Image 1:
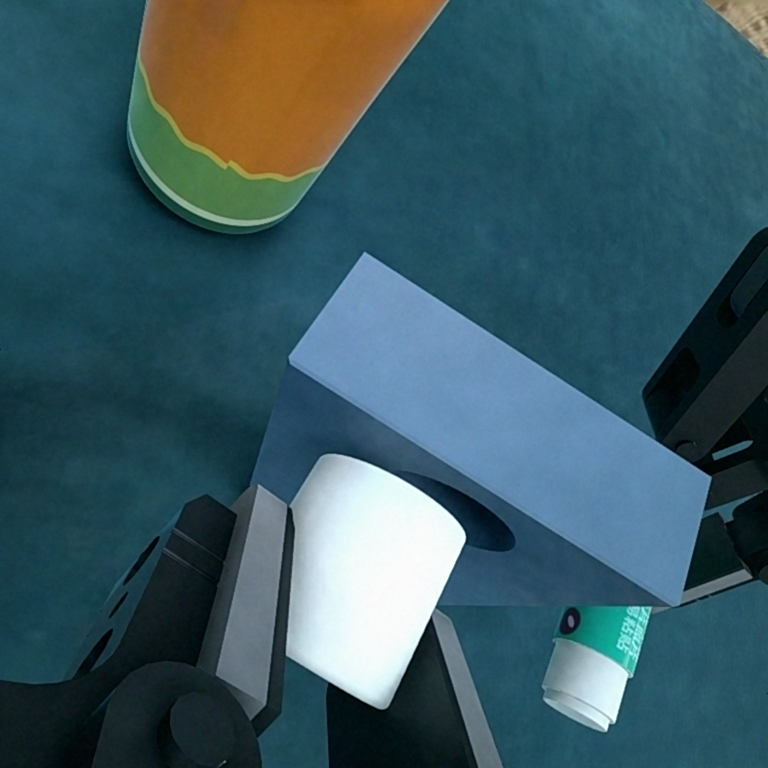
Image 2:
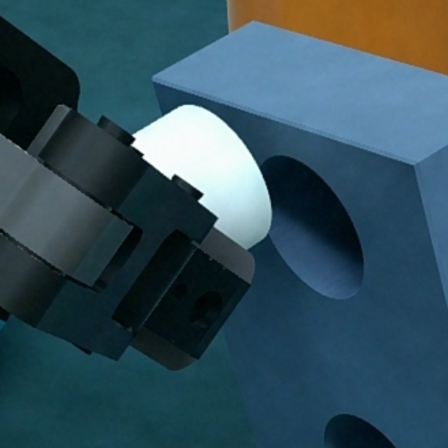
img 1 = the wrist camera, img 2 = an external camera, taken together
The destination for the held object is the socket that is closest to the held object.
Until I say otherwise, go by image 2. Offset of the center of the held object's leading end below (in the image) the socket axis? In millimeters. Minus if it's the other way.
-14.7

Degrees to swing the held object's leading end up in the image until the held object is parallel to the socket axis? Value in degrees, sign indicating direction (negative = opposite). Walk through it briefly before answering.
Leading end at [220, 173]
10 mm back along its center line: [172, 203]
If it were straight, that would be at [172, 201]
The difference has a component of 1.6 px down in the image
At about 6.32 px/mm, that's 1.6 / 6.32 = 0.3 mm
Its tail end leans asin(0.3 / 10) = 2° that way, so its leading end points up in the image
Final answer: -2

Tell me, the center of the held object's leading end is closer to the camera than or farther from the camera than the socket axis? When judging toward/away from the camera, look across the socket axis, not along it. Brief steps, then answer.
Image 2: leading end at [220, 173], socket at [309, 227]
Image 1: leading end at [390, 500], socket at [444, 512]
Let g be the gap along the axis, d the offset away from image 2's camera, and s the offset downward in image 2
s ≈ -14.7 mm
In image 2 it looks 7.7 mm out along the axis: 0.87 g + 0.49 d + 0.01 s = 7.7
In image 1 it looks -8.1 mm across the axis (right is positive): -0.97 d + 0.26 s = -8.1
Solving: g = 6.5 mm, d = 4.4 mm
Final answer: farther

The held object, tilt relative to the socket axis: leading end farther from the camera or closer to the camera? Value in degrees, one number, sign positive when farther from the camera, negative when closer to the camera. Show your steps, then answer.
If it were straight, the held object would be seen about 62° from end-on
It's seen about 62° from end-on
Its tail end leans 62 - 62 = 0°
Final answer: 0
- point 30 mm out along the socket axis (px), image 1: [361, 684]
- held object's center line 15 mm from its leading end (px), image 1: [340, 592]
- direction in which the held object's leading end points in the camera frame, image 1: [0.47, -0.78, 0.41]
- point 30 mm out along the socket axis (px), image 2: [165, 315]
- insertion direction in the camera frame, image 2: [0.73, -0.46, 0.50]
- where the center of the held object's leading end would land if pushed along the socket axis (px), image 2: [250, 156]
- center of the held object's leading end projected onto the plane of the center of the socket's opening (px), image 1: [409, 464]

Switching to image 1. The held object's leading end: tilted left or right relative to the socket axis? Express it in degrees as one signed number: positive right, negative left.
0
